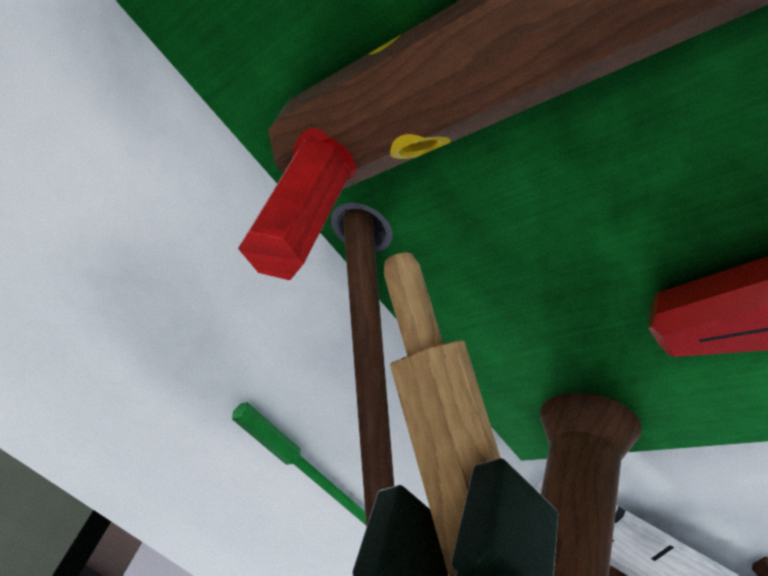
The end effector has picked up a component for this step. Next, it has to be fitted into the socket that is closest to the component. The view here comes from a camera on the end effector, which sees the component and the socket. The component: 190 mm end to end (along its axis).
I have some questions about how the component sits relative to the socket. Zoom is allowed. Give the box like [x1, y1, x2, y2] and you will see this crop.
[250, 70, 590, 410]
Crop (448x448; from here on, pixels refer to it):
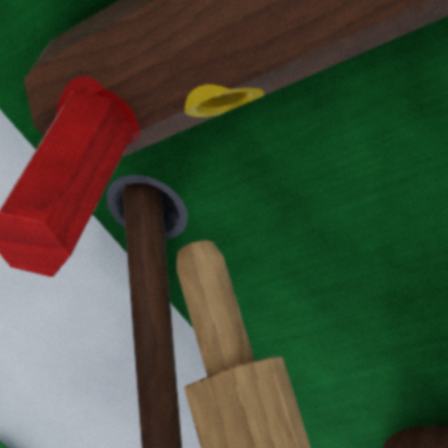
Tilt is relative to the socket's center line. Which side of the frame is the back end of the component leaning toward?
Right
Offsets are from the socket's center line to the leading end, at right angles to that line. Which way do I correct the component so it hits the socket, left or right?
right
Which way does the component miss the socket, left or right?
left
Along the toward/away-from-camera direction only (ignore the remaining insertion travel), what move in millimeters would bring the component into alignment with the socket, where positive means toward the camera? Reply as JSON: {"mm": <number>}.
{"mm": -6}
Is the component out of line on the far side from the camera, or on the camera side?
On the camera side, 6 mm.
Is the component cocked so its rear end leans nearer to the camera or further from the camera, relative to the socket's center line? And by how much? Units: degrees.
nearer, 9 degrees
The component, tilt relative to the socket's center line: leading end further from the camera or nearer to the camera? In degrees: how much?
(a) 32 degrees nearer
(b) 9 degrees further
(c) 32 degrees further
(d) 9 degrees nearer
b
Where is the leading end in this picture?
[195, 246]
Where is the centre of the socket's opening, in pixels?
[224, 102]
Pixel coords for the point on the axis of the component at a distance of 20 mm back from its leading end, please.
[229, 362]
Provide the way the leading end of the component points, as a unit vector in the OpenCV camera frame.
[-0.27, -0.93, 0.25]
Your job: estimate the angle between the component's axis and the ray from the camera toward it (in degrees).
73 degrees
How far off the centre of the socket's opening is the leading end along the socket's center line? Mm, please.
24 mm
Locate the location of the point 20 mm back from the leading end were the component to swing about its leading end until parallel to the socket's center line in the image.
[221, 365]
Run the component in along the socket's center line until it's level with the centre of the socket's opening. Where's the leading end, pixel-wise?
[164, 106]
